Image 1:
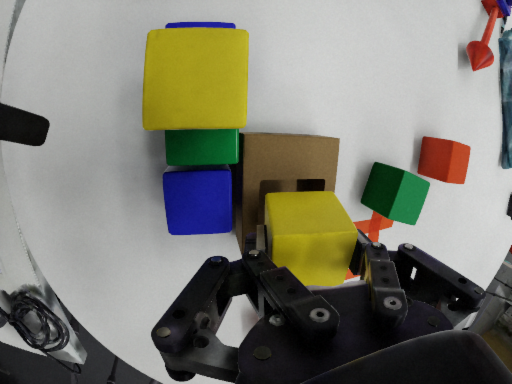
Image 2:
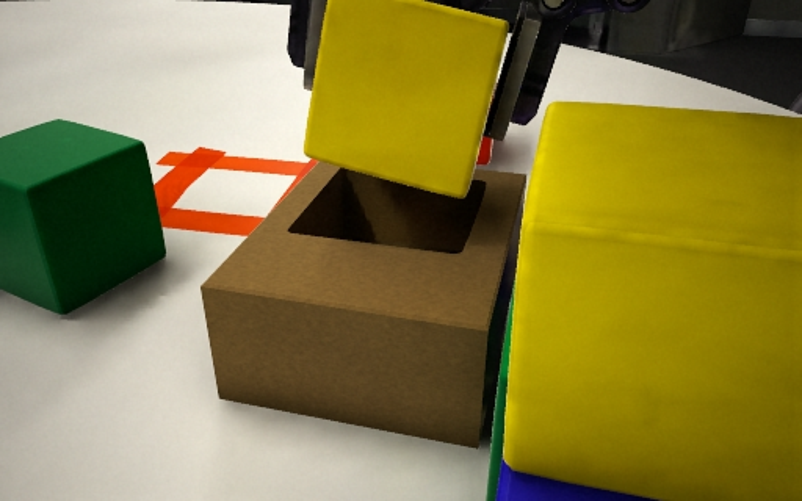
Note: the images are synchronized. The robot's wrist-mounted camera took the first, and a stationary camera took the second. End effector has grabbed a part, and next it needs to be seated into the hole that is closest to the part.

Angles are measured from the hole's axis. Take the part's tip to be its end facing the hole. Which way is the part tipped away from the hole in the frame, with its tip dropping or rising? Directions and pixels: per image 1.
rising
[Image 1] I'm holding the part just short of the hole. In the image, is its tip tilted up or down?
Up
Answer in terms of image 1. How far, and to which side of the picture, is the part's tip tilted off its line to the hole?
11° to the right
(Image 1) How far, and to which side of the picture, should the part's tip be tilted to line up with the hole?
11° to the left
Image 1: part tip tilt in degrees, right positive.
11
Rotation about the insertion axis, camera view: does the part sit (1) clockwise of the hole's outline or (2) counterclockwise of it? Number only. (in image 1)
2
